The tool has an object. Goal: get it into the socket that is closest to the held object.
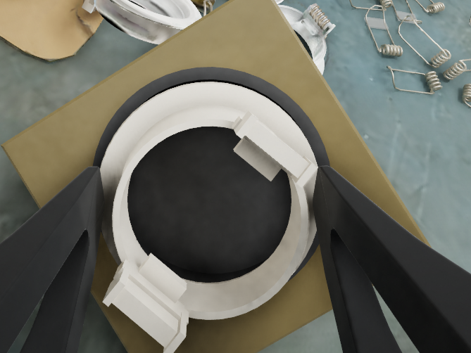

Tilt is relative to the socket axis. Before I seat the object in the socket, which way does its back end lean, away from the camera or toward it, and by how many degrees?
Toward the camera, by 5 degrees.
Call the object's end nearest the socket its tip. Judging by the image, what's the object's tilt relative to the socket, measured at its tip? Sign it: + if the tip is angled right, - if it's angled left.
-3°
